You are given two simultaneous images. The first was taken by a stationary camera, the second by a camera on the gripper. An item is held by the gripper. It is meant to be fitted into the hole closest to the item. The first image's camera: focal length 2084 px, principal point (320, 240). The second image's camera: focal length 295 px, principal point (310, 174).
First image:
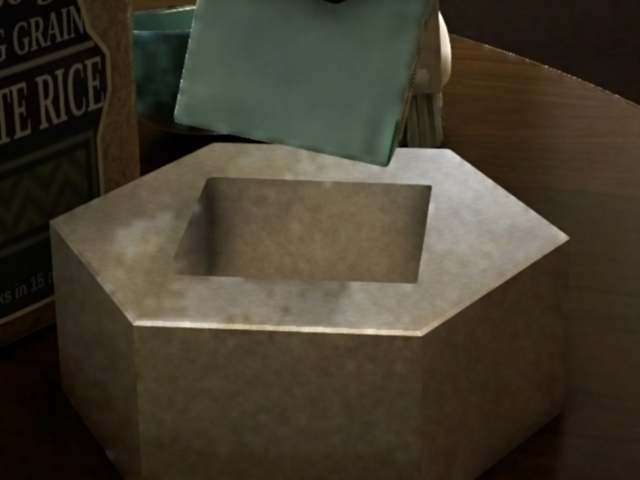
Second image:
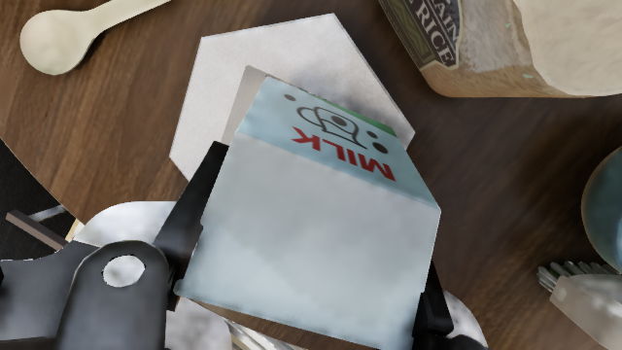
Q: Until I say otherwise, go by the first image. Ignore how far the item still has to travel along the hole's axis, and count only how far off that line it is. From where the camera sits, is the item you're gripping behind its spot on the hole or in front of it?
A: Behind
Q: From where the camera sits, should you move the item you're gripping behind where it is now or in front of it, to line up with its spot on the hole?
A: In front
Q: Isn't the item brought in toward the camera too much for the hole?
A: No
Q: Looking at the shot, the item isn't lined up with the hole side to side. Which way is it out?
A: Left
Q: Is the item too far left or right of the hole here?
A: left
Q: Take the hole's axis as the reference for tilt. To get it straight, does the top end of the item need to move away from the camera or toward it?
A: Toward
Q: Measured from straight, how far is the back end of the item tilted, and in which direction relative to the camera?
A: 14°, away from the camera
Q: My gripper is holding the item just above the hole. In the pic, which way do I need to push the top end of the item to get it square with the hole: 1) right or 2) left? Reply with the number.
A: 2
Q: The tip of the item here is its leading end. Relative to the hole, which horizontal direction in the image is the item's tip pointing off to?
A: Left
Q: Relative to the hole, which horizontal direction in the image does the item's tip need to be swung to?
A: Right
